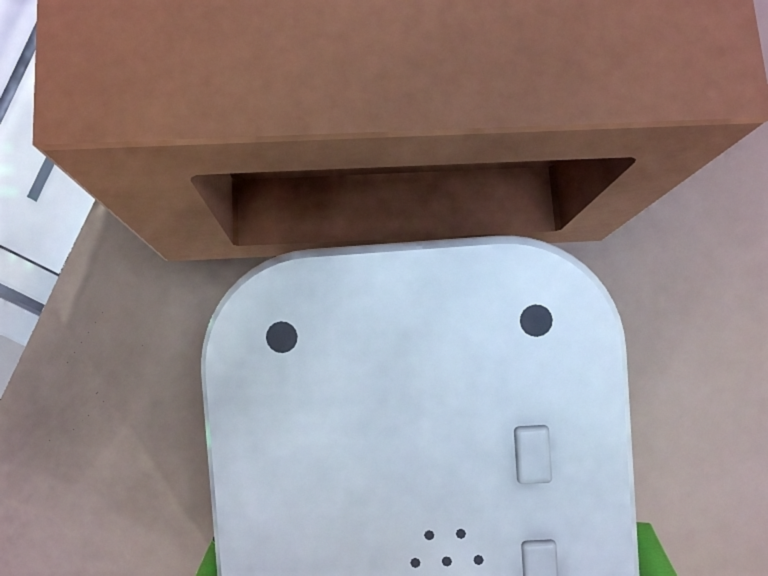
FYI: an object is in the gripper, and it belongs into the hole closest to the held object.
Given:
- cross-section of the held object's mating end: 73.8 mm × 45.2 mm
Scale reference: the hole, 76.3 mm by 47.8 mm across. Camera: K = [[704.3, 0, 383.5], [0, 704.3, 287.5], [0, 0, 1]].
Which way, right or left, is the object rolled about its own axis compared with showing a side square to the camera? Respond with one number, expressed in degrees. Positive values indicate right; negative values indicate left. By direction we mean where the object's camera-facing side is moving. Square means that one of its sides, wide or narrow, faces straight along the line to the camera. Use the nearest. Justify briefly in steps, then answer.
Across its leading end, its midline runs from (287, 253) to (524, 236)
Square to the camera, that would run from (286, 253) to (524, 236)
So it's rolled about 1° left
So: -1
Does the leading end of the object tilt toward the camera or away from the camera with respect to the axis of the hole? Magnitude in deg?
13° toward
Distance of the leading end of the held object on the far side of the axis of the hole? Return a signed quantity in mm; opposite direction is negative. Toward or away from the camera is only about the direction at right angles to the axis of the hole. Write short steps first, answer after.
Leading end at (404, 244), hole at (406, 208)
Gap along the axis ≈ 6.6 mm
Pushed straight in, it lands at (402, 213)
Its miss has a component of 5.2 px away from the camera
Scale that way ≈ 1.42 px/mm
Offset = 5.2 / 1.42 = 3.7 mm
So: 3.7
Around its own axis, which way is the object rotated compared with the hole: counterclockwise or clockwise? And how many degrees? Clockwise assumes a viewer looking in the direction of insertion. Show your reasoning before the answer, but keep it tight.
Across its leading end, its midline runs from (287, 253) to (524, 236)
Matched to the hole, that would run from (285, 253) to (521, 236)
So it's rolled about 7° counterclockwise
So: 7° counterclockwise
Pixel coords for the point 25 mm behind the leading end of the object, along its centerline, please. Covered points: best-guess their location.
(413, 366)
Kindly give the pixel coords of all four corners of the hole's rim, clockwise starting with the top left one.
(186, 175), (641, 156), (559, 231), (234, 246)
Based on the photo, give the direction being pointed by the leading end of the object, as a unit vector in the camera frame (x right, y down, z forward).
[-0.07, -1.00, -0.04]
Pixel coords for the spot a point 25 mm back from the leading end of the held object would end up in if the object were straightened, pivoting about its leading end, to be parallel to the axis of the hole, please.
(413, 367)
